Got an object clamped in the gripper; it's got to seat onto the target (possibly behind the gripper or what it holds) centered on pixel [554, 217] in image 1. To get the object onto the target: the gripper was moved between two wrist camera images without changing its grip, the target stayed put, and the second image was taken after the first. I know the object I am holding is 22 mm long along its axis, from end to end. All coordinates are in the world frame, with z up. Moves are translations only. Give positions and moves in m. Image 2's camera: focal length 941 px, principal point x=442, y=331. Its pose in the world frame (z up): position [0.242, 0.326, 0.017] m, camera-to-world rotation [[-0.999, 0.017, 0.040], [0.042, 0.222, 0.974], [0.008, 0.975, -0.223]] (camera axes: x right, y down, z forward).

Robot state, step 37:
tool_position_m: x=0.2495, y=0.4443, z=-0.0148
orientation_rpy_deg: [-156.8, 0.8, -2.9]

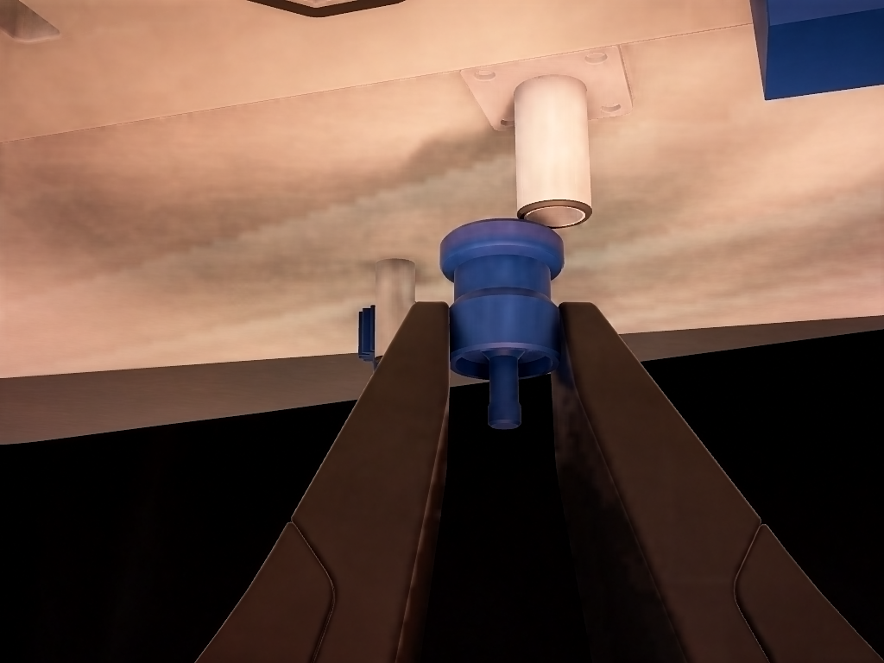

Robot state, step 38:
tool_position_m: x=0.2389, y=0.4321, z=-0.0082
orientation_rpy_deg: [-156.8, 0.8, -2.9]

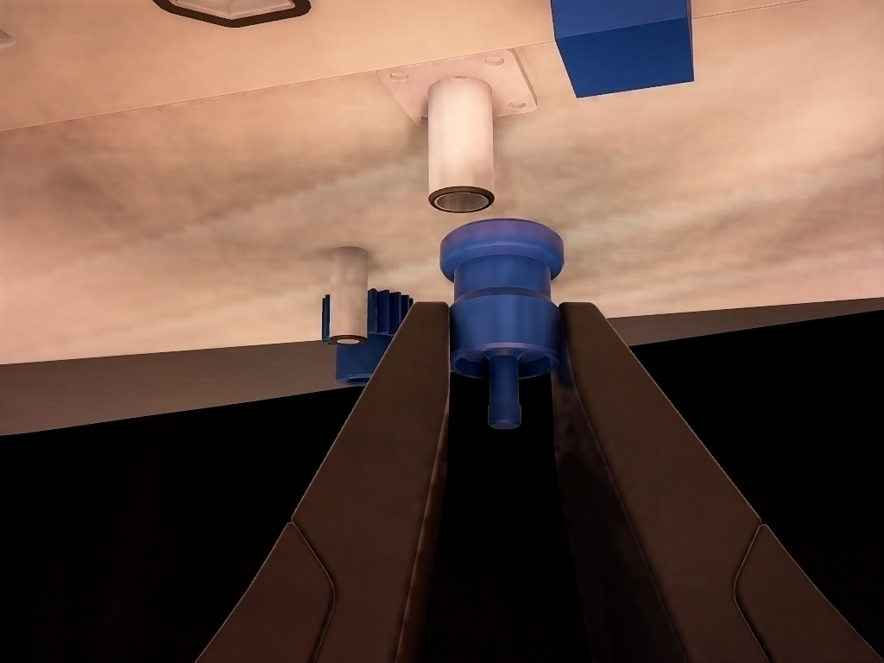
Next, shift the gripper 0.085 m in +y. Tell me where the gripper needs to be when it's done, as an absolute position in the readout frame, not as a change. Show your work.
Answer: Now at x=0.2389, y=0.4321, z=-0.0082
Move by x=0.0000, y=0.0850, z=0.0000
x: 0.2389 + 0.0000 = 0.2389
y: 0.4321 + 0.0850 = 0.5171
z: -0.0082 + 0.0000 = -0.0082
Final answer: x=0.2389, y=0.5171, z=-0.0082
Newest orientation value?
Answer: [-156.8, 0.8, -2.9]
